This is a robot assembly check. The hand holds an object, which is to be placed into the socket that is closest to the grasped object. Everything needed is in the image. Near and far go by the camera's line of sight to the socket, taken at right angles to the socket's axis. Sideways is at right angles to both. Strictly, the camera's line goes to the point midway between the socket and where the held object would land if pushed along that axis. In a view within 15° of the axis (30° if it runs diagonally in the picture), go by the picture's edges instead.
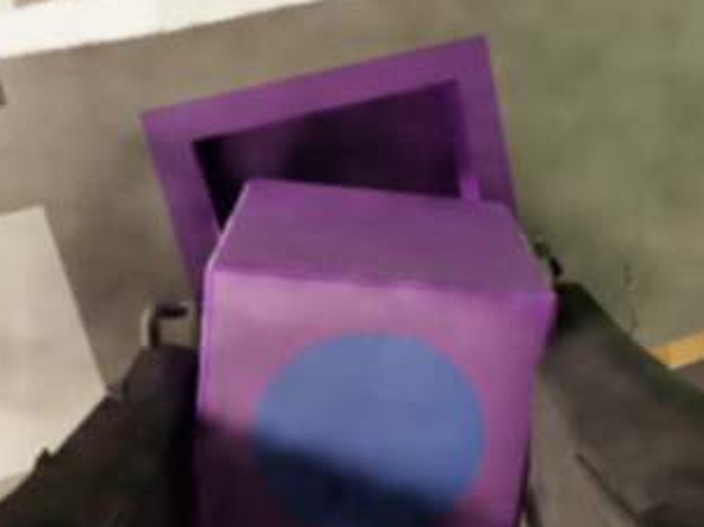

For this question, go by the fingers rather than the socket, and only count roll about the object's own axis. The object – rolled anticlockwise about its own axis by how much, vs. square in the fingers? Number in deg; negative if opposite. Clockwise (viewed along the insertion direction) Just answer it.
-9
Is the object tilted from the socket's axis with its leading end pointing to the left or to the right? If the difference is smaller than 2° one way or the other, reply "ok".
right
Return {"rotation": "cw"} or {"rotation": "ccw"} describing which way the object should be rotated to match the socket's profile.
{"rotation": "ccw"}
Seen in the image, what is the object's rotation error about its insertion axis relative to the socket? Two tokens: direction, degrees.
clockwise 17
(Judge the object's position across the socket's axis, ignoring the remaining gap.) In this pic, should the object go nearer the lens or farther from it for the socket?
Nearer
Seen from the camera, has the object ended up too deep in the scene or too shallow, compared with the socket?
Too deep
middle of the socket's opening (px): [356, 236]
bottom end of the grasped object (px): [367, 311]
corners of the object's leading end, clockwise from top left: [247, 175], [509, 202], [474, 433], [229, 416]
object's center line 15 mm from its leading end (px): [368, 389]
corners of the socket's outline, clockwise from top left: [189, 139], [461, 80], [501, 320], [254, 388]
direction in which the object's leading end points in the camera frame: [-0.09, -0.28, 0.96]
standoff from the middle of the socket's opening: 9.6 mm
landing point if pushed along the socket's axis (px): [350, 276]
